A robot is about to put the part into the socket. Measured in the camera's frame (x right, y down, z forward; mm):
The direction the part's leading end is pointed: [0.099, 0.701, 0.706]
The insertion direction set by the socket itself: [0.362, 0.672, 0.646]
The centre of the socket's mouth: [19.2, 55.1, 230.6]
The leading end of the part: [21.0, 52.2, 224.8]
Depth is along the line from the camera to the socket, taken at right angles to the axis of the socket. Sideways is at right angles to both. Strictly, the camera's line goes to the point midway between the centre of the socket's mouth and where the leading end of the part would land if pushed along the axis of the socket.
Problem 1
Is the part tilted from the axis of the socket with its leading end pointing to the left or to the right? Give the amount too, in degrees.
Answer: Left, 14°

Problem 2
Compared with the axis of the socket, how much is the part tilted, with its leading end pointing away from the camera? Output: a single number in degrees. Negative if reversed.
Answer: 7

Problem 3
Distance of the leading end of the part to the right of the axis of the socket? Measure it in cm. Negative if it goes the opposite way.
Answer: 0.3

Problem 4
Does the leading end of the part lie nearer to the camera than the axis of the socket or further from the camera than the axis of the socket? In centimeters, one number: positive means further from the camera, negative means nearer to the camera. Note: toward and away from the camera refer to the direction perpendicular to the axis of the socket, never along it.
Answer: -0.3
